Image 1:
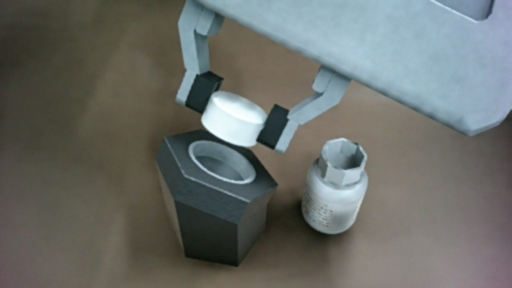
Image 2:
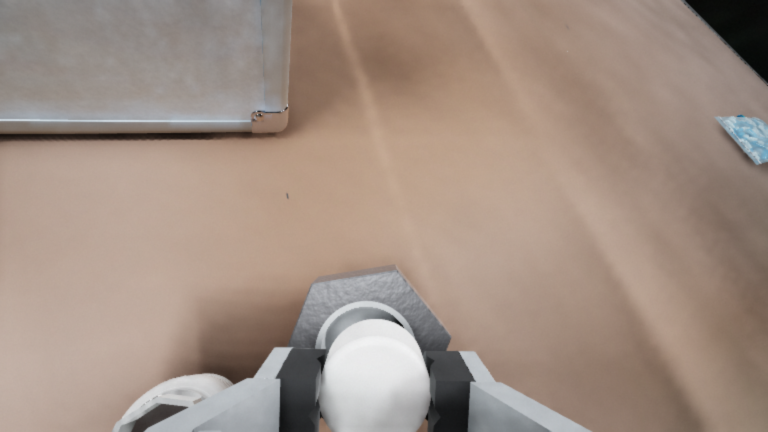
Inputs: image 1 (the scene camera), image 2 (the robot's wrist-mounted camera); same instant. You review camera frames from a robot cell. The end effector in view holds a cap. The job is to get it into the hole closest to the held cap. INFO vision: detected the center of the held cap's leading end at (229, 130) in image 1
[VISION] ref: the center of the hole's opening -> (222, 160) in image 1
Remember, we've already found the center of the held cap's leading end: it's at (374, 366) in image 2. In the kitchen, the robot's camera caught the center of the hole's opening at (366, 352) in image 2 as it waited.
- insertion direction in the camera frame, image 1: [-0.43, 0.82, 0.38]
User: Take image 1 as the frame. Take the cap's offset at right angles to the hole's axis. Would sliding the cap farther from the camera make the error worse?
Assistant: No
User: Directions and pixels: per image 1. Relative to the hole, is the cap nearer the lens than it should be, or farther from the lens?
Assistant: Nearer
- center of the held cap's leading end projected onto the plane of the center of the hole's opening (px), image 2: (375, 341)
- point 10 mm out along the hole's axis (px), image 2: (364, 365)
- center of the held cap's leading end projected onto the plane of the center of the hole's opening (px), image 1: (214, 160)
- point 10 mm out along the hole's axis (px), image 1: (230, 145)
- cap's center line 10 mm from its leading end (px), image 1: (237, 112)
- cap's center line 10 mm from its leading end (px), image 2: (374, 386)
